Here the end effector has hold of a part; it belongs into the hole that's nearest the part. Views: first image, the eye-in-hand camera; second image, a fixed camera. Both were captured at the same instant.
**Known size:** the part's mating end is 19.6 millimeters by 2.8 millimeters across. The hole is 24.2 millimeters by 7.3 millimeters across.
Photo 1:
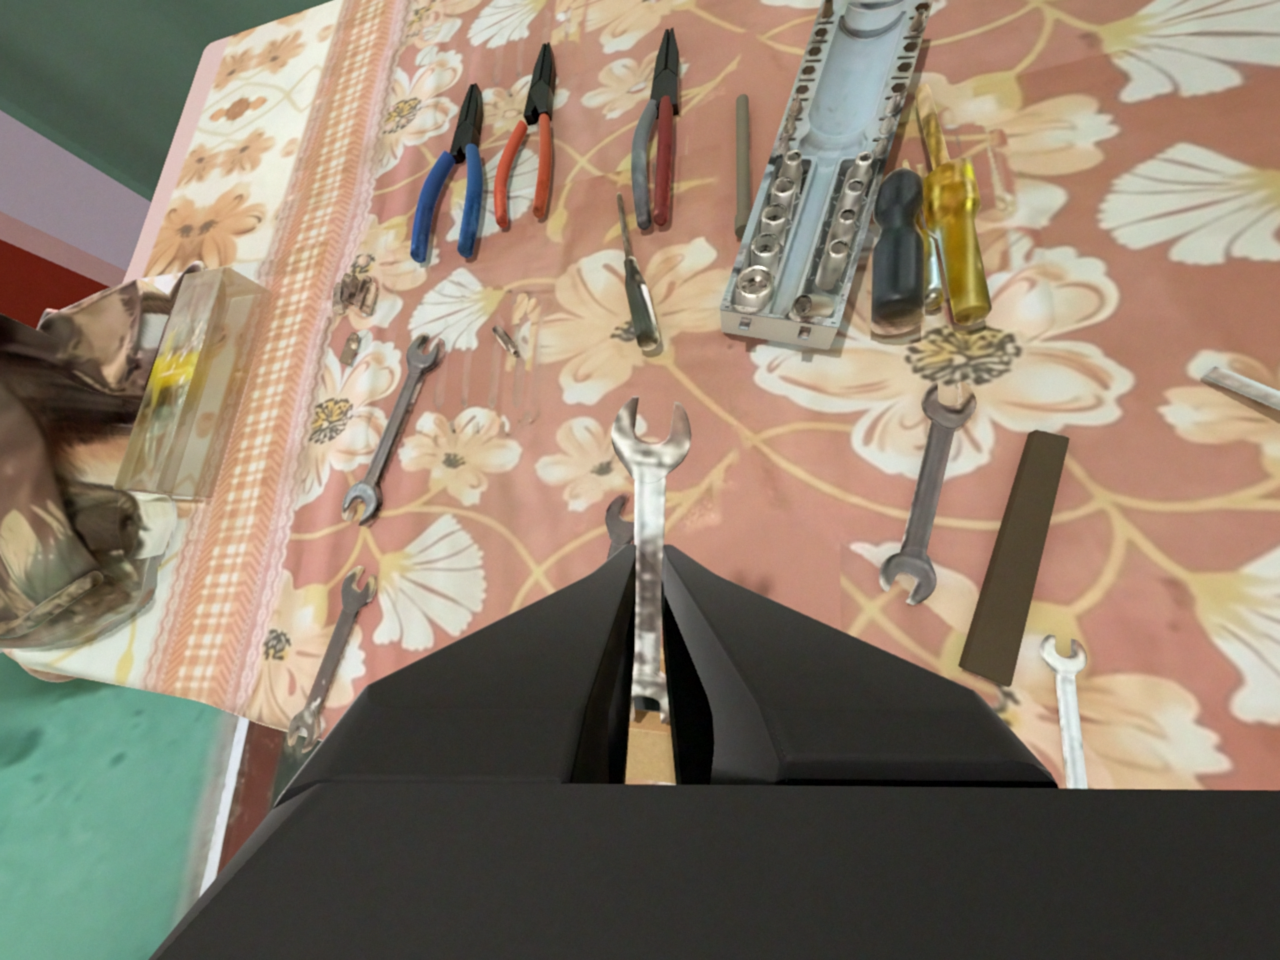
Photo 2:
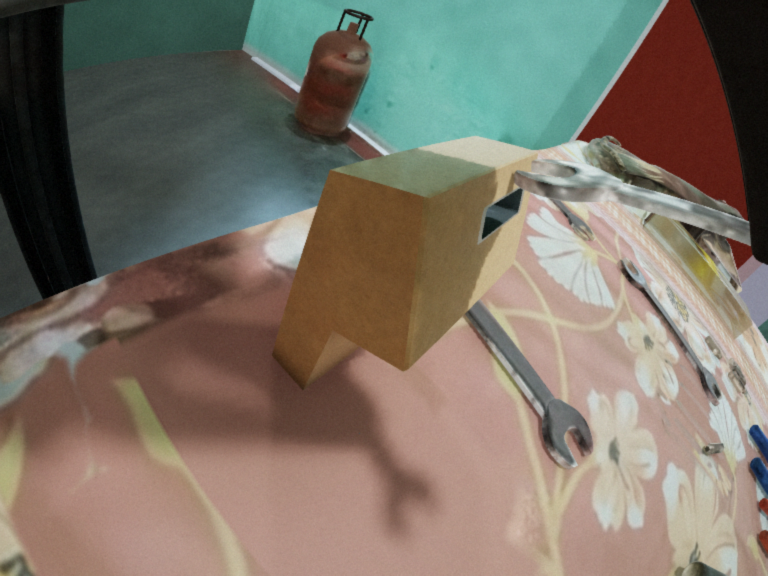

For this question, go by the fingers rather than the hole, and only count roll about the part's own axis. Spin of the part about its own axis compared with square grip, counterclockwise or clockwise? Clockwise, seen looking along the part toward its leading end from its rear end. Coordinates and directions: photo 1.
clockwise
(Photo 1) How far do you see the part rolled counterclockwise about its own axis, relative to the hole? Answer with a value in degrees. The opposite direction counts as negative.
7
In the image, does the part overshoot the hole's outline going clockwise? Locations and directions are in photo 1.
No.
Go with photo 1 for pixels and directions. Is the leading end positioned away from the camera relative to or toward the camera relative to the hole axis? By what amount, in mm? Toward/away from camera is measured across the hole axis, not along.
toward, 11.7 mm
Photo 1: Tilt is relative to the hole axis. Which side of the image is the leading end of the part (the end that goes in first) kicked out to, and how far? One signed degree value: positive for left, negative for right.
5°
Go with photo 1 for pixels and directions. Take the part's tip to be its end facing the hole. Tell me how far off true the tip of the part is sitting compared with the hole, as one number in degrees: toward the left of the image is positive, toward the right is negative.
5°
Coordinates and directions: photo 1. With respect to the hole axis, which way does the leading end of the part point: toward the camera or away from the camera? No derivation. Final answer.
away
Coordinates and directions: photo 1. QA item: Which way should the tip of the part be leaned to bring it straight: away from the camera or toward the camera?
The tip should be leaned 9° toward the camera.
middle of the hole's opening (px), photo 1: (645,701)
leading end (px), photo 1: (646,719)
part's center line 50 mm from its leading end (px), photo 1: (650,587)
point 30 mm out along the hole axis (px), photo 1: (638,624)
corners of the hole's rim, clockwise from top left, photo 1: (615,690), (681,697), (678,713), (609,705)
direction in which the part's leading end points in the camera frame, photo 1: [-0.02, 0.94, 0.34]
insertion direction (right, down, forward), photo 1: [0.08, 0.98, 0.20]
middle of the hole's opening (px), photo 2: (504,210)
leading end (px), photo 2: (524,170)
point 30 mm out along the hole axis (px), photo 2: (626,256)
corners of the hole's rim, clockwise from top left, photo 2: (487,208), (523,186), (518,212), (481,240)
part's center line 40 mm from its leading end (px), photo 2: (711,219)
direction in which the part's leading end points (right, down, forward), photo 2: [-0.71, -0.32, 0.63]
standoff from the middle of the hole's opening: 3.5 mm
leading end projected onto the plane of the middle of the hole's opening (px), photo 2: (508,165)
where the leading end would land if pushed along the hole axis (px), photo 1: (647,729)
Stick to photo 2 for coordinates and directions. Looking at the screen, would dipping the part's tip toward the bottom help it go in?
No
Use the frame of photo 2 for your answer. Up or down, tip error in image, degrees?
Down 5°
